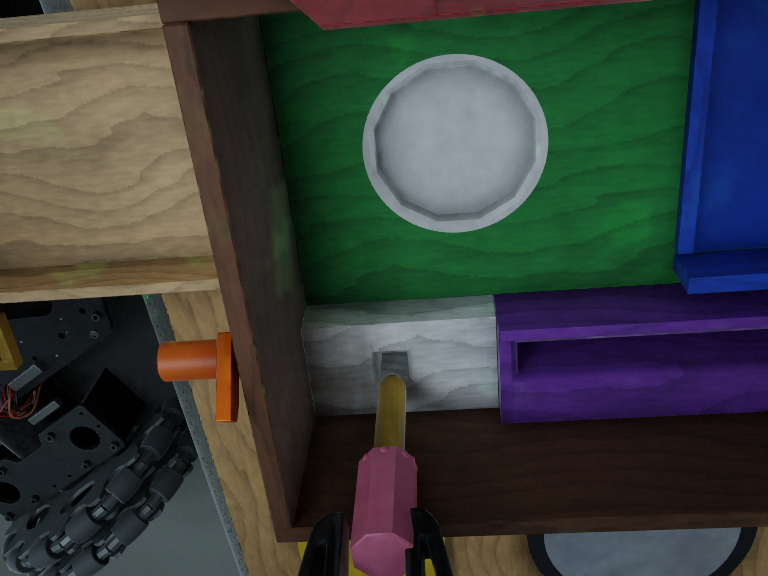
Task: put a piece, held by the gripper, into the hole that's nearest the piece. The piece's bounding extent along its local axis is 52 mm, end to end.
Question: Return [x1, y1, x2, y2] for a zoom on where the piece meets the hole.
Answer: [300, 310, 460, 470]
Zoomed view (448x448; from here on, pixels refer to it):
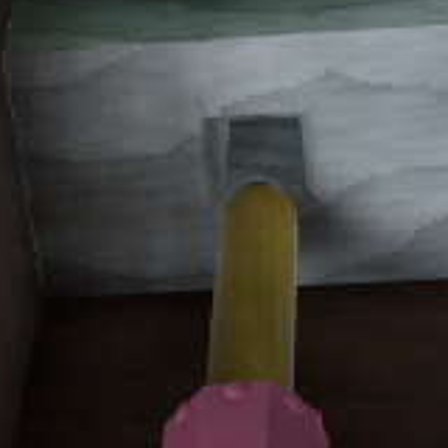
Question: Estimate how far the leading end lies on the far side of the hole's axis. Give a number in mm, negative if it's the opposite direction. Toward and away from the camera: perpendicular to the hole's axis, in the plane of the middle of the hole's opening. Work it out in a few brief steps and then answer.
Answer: Leading end at (260, 195), hole at (261, 162)
Gap along the axis ≈ 1.5 mm
Pushed straight in, it lands at (261, 185)
Its miss has a component of 23.2 px further from the camera
Scale that way ≈ 10.01 px/mm
Offset = 23.2 / 10.01 = 2.3 mm
Final answer: 2.3
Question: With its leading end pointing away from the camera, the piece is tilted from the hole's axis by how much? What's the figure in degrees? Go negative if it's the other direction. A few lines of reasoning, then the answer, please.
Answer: If it were straight, the piece would be seen about 35° from end-on
It's seen about 36° from end-on
Its rear end leans 36 - 35 = 1° further from the camera, so its leading end points nearer to the camera
Final answer: -1
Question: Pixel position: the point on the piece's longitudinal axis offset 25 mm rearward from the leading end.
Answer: (249, 399)
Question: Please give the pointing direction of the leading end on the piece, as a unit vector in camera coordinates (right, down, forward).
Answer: [0.04, -0.49, 0.87]
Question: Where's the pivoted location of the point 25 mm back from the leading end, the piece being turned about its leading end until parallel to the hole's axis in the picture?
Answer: (246, 396)
